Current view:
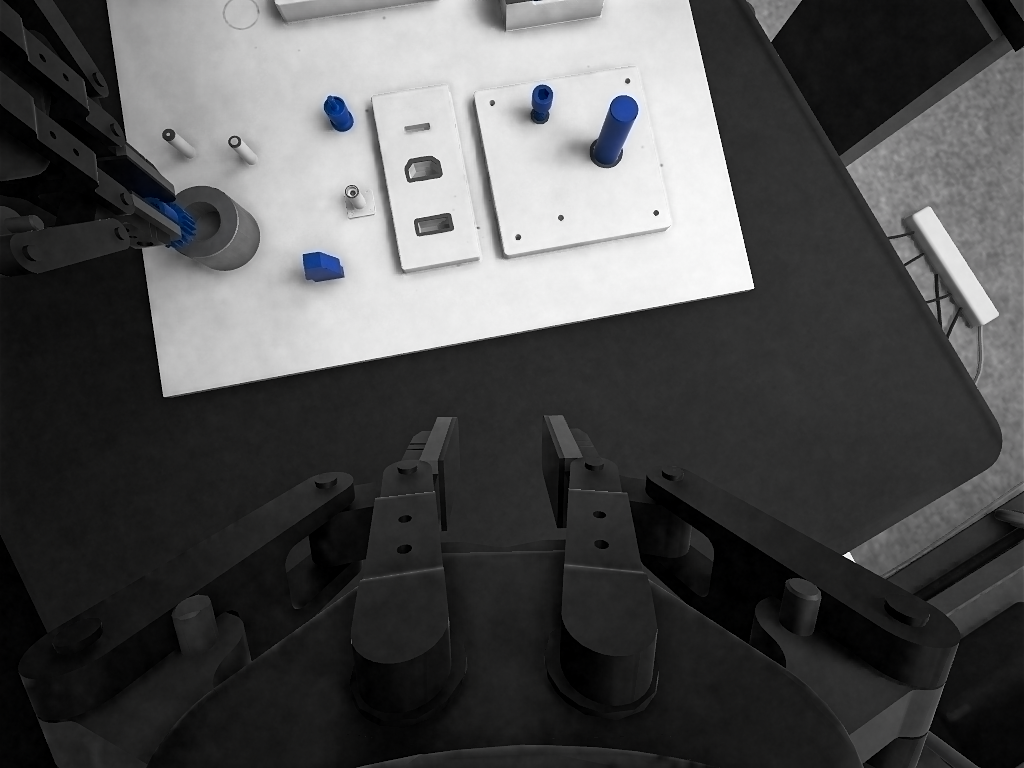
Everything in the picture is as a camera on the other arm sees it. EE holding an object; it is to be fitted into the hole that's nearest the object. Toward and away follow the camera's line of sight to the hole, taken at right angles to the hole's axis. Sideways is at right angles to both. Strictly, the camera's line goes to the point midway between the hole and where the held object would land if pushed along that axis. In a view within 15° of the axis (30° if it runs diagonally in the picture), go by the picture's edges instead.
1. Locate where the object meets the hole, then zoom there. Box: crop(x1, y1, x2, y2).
crop(110, 160, 250, 300)
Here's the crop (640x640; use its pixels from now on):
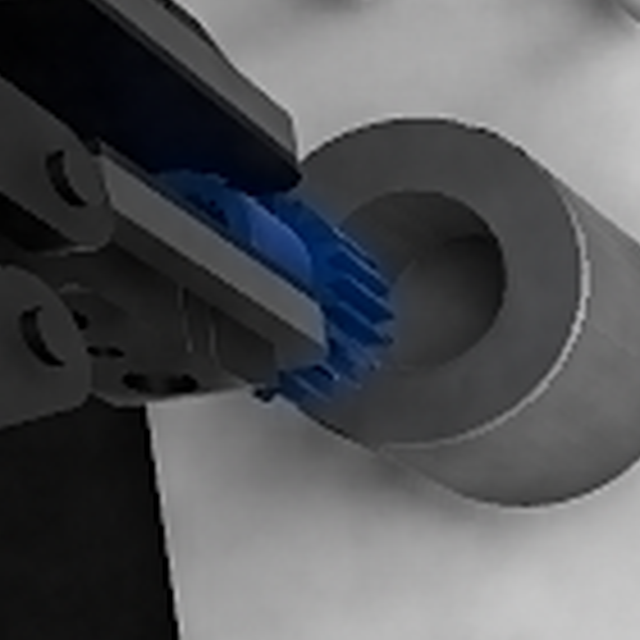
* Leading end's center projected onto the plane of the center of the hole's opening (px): [371, 359]
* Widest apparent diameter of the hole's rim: 191 px
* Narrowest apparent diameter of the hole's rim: 178 px
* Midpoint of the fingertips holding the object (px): [179, 228]
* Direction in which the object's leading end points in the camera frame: [-0.13, 0.09, 0.99]
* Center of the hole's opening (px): [412, 279]
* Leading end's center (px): [296, 316]
